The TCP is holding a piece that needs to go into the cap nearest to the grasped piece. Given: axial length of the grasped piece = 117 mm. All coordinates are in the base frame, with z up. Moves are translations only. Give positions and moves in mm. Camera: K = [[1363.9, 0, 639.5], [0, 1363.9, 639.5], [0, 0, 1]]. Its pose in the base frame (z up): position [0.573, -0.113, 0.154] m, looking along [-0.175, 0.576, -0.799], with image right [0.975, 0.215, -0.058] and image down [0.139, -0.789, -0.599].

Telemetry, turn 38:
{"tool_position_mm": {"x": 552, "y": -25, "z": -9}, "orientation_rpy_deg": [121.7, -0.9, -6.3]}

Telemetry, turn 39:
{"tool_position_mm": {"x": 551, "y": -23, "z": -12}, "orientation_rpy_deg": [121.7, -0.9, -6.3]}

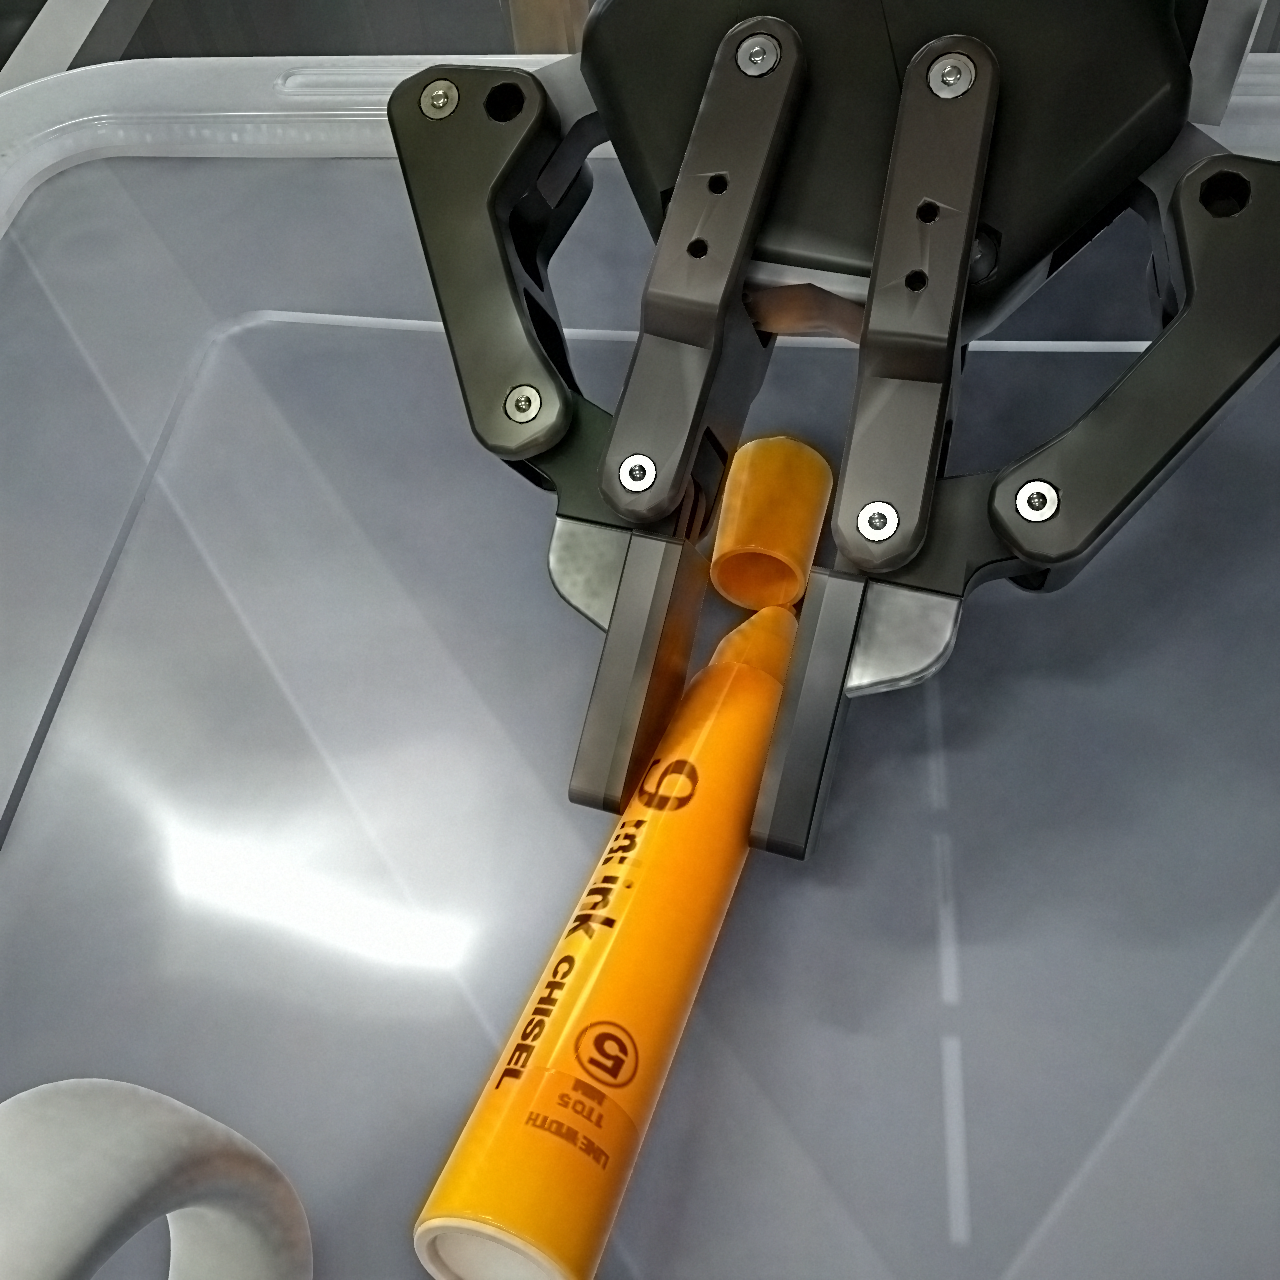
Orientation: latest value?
[121.7, -0.9, -6.3]
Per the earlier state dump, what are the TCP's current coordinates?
{"x": 551, "y": -23, "z": -12}
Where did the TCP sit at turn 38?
{"x": 552, "y": -25, "z": -9}
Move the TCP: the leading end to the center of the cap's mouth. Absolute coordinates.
{"x": 546, "y": -19, "z": -11}
